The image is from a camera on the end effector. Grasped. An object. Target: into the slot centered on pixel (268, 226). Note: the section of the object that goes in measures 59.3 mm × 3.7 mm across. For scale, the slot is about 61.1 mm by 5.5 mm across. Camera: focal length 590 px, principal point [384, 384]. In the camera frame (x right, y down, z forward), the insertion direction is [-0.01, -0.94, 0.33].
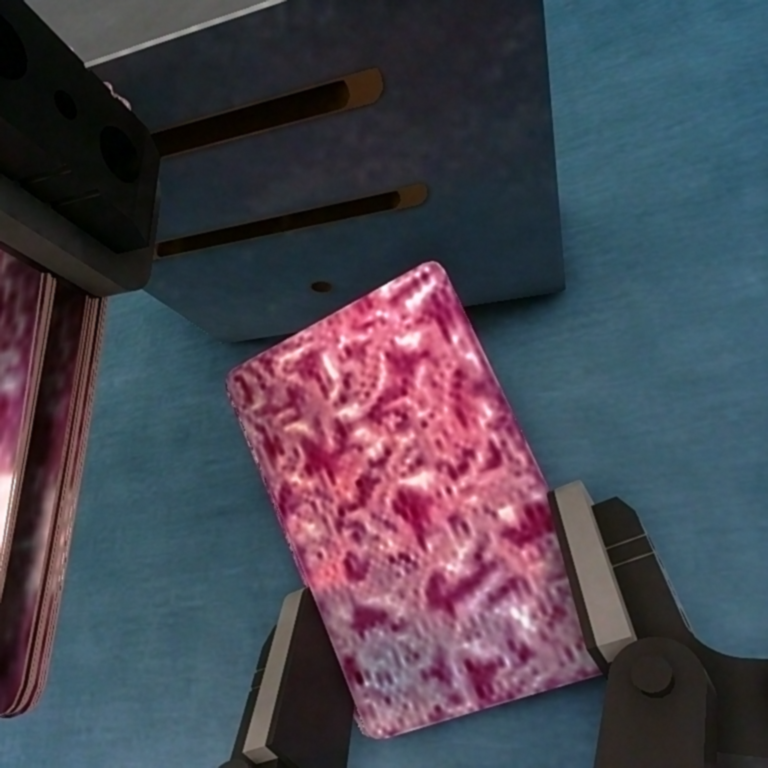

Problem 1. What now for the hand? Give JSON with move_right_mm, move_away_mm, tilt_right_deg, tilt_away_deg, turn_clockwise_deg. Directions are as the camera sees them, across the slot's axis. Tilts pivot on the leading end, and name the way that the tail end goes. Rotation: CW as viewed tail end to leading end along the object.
{"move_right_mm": -12.5, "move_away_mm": -5.2, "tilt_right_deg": -24, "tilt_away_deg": -7, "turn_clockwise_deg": 5}

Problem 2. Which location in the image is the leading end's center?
[321, 321]

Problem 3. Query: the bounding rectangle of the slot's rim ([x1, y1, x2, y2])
[154, 191, 397, 257]

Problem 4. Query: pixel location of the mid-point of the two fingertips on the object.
[444, 576]

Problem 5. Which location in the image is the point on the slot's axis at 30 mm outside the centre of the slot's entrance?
[260, 352]

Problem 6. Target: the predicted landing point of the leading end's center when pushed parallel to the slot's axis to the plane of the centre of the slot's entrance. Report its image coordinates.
[323, 244]

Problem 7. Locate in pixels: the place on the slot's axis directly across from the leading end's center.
[263, 306]

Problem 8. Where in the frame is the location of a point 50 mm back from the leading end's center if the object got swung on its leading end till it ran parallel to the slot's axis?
[315, 556]
